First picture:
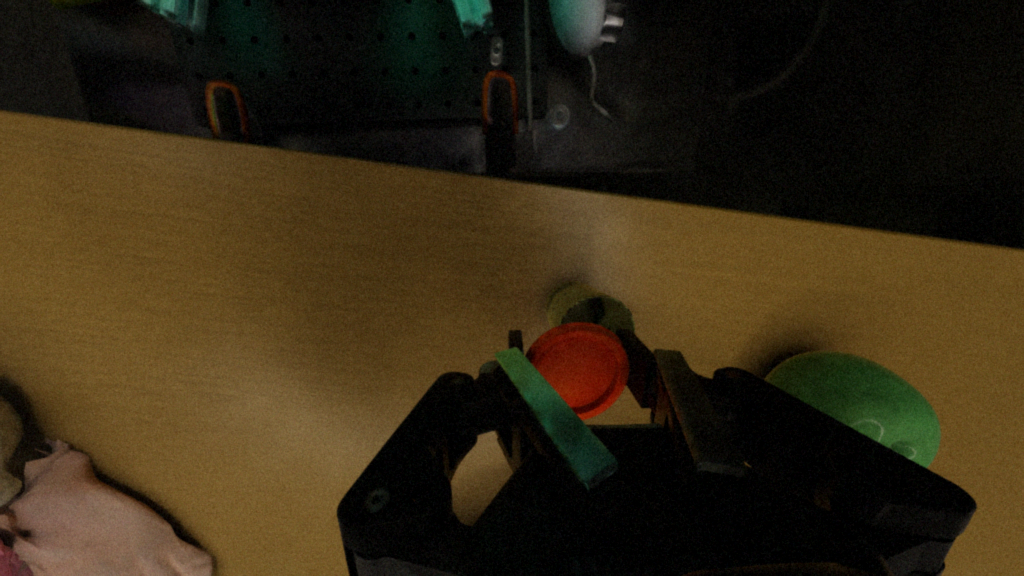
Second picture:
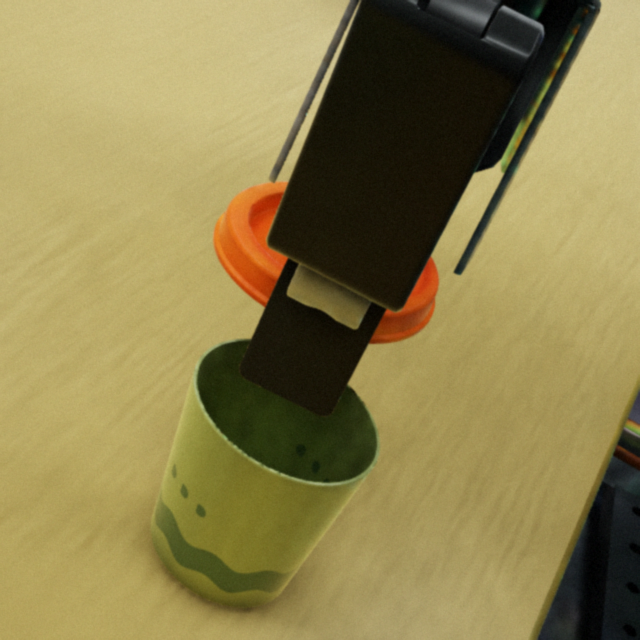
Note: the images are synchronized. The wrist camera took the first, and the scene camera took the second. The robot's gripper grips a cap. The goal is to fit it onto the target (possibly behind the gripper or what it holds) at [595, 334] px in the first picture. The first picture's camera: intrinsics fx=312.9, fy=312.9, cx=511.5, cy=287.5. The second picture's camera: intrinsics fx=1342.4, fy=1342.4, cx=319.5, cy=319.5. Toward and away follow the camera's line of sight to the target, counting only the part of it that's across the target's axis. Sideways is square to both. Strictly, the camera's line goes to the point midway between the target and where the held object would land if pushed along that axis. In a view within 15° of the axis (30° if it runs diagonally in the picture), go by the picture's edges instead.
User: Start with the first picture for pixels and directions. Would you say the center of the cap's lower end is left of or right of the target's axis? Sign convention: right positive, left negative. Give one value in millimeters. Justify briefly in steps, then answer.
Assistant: Leading end at (574, 369), target at (595, 334)
Gap along the axis ≈ 24.7 mm
Pushed straight on, it lands at (564, 348)
Its miss has a component of 34.1 px left
Scale that way ≈ 1.77 px/mm
Offset = 34.1 / 1.77 = 19.3 mm
Final answer: -19.3

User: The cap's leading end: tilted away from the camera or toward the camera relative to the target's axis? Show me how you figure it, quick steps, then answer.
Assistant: If it were straight, the cap would be seen about 31° from end-on
It's seen about 35° from end-on
Its tail end leans 35 - 31 = 4° away from the camera, so its leading end points toward the camera
Final answer: toward
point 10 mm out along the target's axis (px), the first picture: (601, 341)
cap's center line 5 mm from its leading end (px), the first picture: (576, 375)
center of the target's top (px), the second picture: (288, 408)
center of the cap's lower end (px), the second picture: (323, 271)
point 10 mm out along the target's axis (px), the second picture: (306, 375)
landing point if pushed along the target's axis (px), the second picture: (280, 352)
